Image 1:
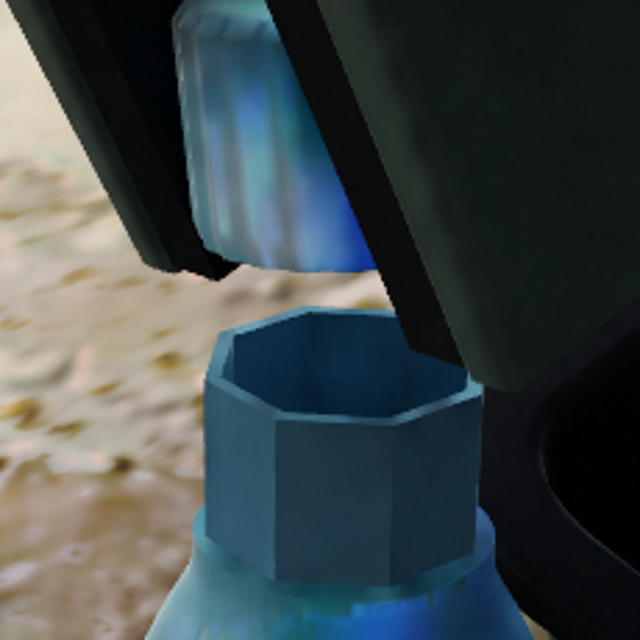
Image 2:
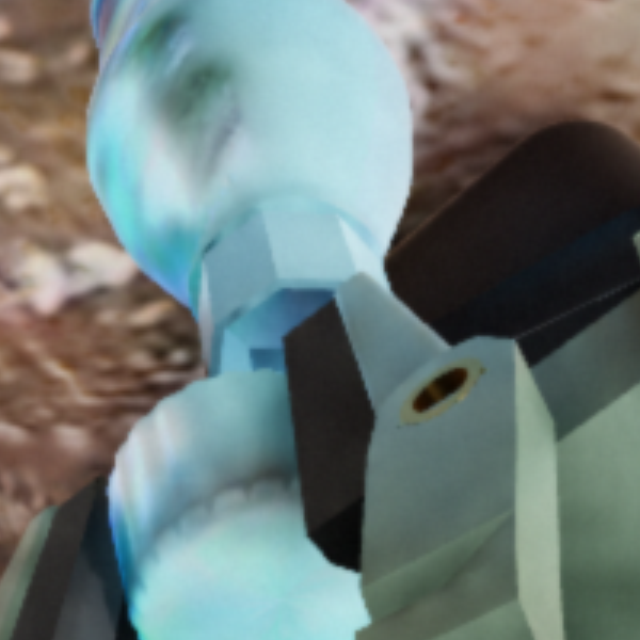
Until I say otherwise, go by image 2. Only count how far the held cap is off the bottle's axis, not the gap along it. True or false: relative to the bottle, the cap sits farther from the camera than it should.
True
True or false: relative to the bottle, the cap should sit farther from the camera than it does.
False
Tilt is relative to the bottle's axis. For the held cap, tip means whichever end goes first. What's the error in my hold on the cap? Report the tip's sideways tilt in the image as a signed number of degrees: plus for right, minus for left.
-6.1°
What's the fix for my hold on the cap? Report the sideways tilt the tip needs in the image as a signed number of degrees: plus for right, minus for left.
6.1°
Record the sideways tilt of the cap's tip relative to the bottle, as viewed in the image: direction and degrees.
Left, 6.1°
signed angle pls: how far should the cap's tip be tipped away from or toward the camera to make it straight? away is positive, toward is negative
-6.0°
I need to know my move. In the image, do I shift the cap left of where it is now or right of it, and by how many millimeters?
Right of it, 10.4 mm
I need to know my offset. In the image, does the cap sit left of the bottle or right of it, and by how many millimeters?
Left of it, 10.4 mm
